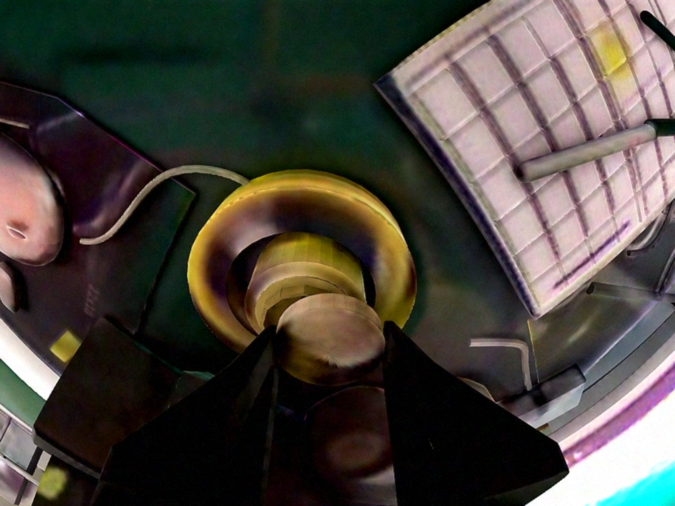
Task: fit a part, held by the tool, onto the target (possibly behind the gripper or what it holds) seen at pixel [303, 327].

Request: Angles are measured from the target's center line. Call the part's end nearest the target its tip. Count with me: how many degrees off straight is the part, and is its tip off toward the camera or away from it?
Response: 2.9 degrees, away from the camera.
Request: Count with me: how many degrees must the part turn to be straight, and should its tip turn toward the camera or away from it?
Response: 2.9 degrees, toward the camera.
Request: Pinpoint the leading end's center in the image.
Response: (329, 336)
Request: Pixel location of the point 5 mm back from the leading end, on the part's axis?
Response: (329, 345)
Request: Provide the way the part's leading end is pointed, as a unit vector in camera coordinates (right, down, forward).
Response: [-0.02, -0.47, 0.88]
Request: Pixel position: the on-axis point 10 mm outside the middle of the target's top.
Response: (302, 346)
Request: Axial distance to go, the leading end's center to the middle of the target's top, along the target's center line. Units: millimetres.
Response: 3.9 mm
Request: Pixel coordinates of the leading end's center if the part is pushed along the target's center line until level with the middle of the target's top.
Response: (329, 328)
